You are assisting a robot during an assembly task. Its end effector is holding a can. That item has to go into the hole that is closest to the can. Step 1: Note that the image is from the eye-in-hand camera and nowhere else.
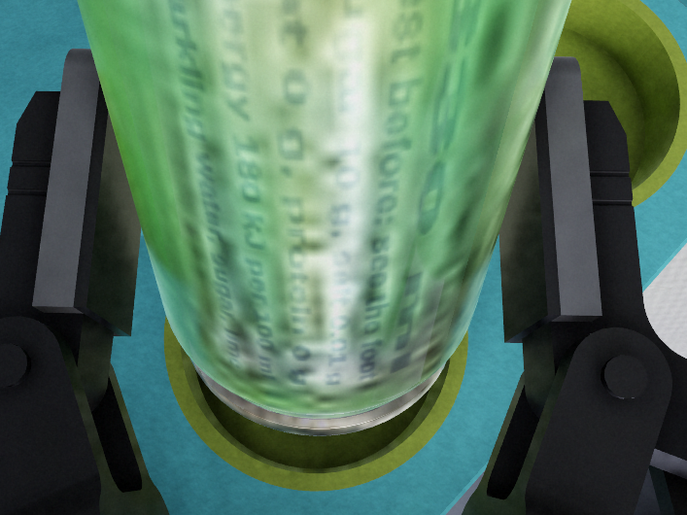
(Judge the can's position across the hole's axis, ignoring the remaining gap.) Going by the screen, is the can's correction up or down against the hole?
The correction is down on the screen.
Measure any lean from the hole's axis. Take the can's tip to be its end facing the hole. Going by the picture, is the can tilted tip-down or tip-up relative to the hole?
tip-down
